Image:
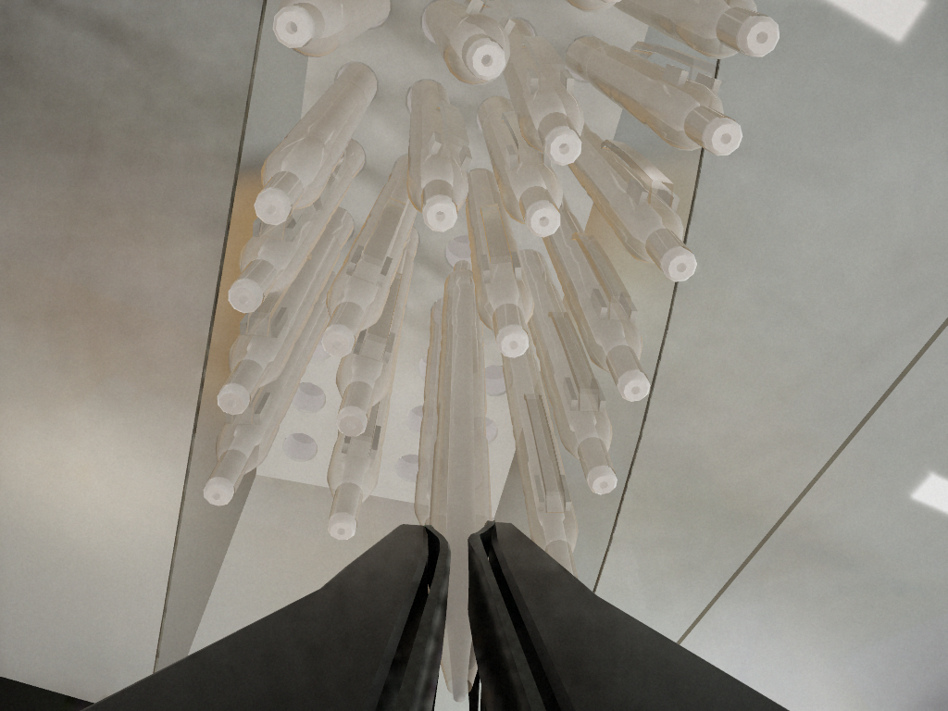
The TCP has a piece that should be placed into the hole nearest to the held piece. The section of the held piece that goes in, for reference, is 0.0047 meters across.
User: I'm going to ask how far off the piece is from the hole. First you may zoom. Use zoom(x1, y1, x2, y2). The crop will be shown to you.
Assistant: zoom(420, 220, 520, 320)
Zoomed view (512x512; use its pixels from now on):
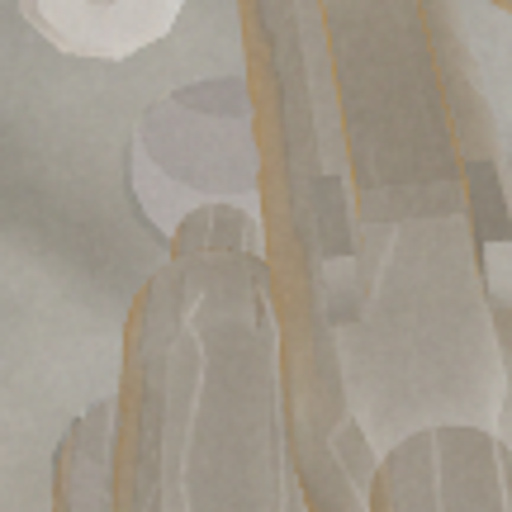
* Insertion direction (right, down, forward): [0.00, -0.47, 0.88]

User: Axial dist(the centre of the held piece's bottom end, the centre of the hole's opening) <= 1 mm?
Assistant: Yes
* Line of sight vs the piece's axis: 20 deg

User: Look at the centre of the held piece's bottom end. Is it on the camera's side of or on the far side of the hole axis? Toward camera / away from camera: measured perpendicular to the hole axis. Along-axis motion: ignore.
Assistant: Far side

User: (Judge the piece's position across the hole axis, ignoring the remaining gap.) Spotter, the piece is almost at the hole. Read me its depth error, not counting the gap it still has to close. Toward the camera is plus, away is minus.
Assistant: -3 mm
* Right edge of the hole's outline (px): (317, 173)
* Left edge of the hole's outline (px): (129, 169)
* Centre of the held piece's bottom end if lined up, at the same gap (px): (223, 172)
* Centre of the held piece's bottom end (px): (218, 233)
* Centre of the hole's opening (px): (223, 171)
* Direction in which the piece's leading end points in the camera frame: [-0.01, -0.45, 0.90]
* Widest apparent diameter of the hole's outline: 186 px
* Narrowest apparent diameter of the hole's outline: 174 px
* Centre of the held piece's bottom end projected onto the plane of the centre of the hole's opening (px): (218, 232)

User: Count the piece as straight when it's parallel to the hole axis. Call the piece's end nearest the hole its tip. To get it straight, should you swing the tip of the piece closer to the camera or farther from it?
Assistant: closer
